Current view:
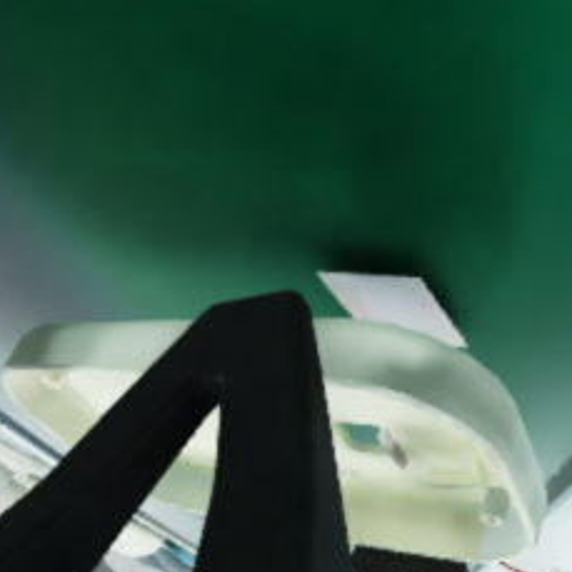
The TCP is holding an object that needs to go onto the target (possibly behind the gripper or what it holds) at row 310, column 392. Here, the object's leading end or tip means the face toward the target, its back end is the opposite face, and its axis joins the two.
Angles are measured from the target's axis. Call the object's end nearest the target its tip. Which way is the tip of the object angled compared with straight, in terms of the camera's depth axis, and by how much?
Away from the camera, 9°

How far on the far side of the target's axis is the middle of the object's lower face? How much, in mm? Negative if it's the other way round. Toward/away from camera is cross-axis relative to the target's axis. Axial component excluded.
-1.5

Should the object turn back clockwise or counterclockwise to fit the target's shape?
counterclockwise

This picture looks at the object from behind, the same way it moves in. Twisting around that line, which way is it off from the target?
Clockwise.
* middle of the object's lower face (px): (258, 411)
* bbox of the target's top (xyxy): [314, 273, 466, 347]
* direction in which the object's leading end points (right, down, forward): [0.33, -0.83, 0.46]
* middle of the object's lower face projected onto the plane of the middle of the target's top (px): (319, 275)
